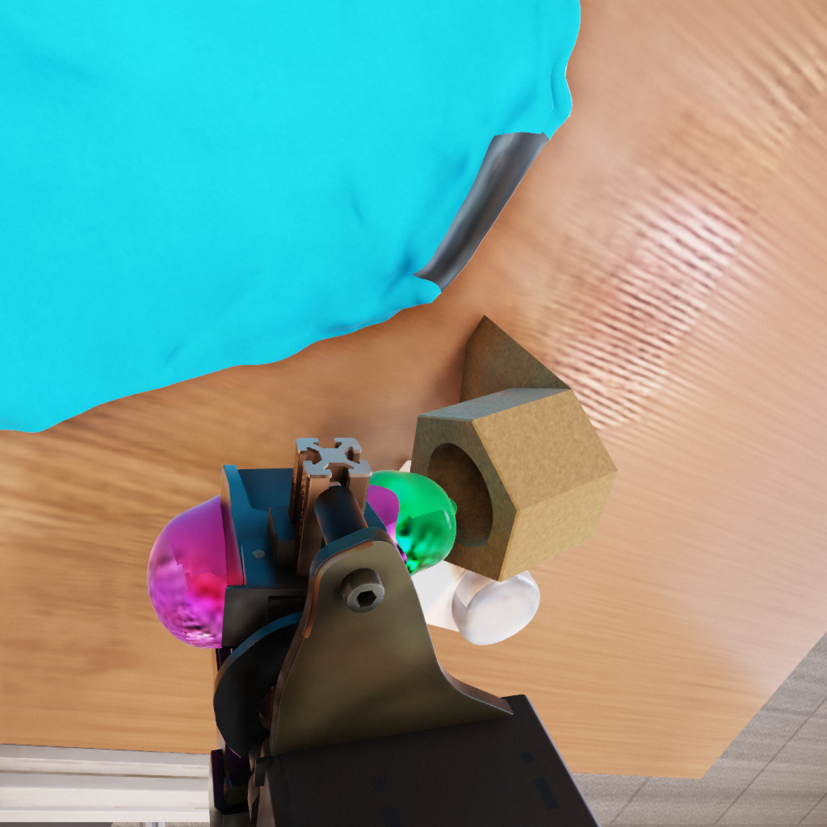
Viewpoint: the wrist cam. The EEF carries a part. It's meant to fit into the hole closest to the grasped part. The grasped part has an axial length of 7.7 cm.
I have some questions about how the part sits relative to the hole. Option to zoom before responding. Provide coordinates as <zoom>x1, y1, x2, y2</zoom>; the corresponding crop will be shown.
<zoom>120, 310, 610, 800</zoom>
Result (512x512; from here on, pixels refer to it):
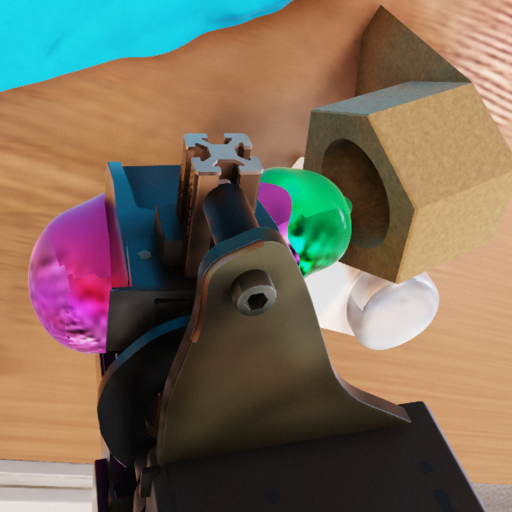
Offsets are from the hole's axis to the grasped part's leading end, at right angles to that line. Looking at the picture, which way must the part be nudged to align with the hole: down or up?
Up
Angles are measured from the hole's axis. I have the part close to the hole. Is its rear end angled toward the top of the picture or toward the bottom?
Top
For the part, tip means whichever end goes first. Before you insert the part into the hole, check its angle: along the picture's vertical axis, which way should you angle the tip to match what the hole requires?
Up
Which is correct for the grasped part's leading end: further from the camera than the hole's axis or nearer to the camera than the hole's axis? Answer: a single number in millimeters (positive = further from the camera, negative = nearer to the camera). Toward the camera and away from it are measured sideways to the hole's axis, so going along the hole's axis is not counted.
0
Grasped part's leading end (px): (349, 205)
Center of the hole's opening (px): (351, 194)
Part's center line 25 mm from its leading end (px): (261, 230)
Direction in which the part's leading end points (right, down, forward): [0.84, -0.17, 0.51]
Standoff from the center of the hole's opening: 2 mm
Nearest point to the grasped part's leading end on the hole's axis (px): (345, 196)
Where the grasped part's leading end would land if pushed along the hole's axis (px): (355, 202)
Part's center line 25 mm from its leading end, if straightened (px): (263, 237)
